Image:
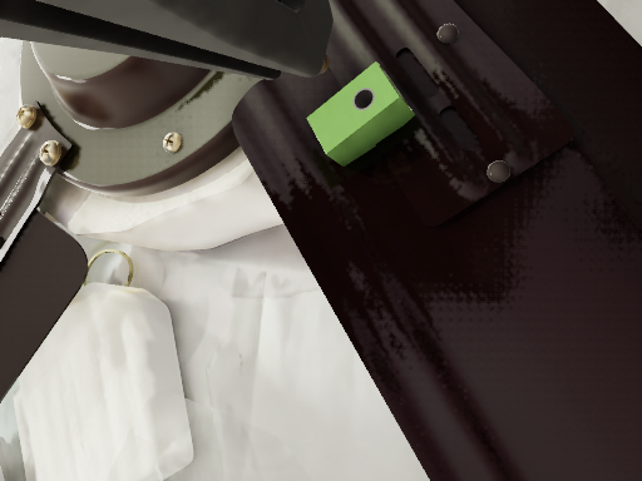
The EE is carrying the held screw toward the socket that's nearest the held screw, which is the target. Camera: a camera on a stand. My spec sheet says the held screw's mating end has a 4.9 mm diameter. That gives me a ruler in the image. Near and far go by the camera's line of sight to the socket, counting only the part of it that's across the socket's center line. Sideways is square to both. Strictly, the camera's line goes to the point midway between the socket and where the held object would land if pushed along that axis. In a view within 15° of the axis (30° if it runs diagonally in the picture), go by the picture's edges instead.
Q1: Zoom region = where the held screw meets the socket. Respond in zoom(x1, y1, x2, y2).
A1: zoom(290, 10, 420, 140)
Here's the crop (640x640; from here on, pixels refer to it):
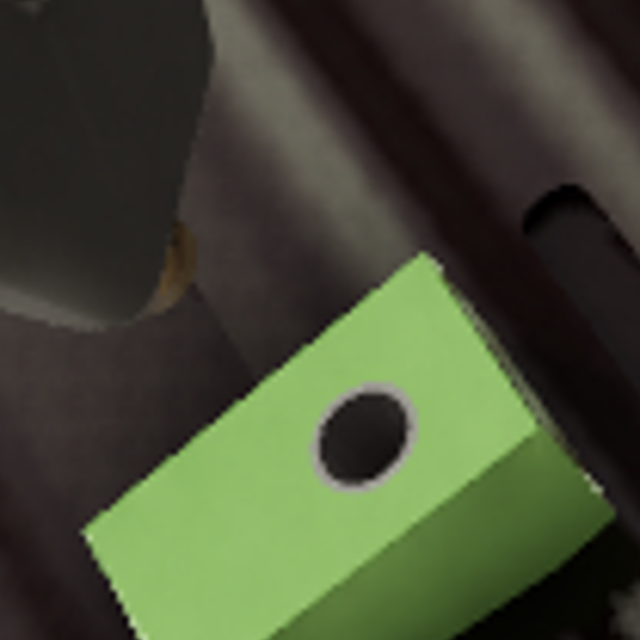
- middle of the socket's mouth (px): [363, 437]
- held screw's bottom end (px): [158, 271]
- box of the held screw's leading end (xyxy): [116, 222, 202, 319]
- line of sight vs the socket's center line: 36°
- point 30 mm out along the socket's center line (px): [95, 165]
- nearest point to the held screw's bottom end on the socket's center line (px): [167, 239]
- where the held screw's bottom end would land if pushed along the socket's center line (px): [355, 465]

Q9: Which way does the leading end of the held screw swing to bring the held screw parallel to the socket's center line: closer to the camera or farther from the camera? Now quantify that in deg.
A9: Unclear from this view: somewhere between 21° closer and 7° farther. I'd look again from closer, or from another side.

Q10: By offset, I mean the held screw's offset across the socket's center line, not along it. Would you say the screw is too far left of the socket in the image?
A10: Yes

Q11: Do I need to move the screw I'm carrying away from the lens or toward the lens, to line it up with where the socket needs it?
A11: I need to move it away from the lens.

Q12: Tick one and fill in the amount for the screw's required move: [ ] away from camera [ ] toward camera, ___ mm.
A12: Away from camera, 0.9 mm
